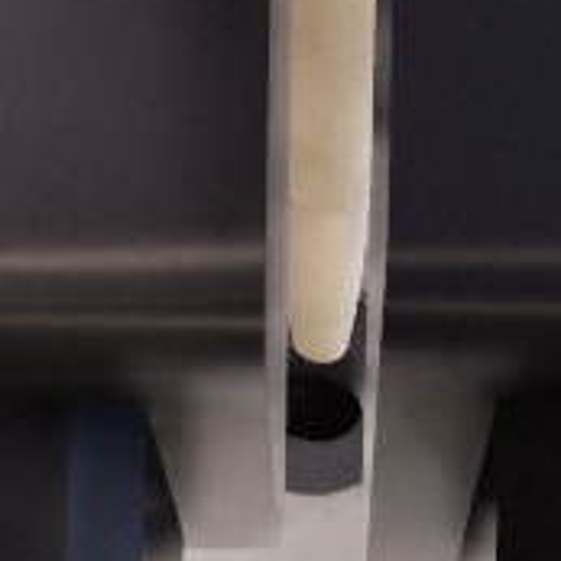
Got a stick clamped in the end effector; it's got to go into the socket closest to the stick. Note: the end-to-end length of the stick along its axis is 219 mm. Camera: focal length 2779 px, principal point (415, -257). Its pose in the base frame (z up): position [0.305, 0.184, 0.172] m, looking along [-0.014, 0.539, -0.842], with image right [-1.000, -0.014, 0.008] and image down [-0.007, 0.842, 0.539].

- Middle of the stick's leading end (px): (320, 341)
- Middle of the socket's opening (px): (314, 389)
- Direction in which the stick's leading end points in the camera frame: [-0.04, 0.37, 0.93]
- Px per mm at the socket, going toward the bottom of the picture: 13.6
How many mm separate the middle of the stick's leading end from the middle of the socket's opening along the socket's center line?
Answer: Can't tell exactly from nearly end-on: probably 0 to 13 mm. A side view would help.
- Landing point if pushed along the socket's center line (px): (319, 357)
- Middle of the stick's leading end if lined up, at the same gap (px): (314, 374)
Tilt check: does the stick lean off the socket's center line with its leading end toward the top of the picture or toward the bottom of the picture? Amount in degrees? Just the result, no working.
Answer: Up, 0.7°
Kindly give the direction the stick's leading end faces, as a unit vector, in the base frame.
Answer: [0.02, 0.81, -0.58]
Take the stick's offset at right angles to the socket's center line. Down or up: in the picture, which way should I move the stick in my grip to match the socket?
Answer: down
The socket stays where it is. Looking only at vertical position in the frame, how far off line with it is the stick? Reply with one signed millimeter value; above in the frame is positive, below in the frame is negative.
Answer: +2.4 mm
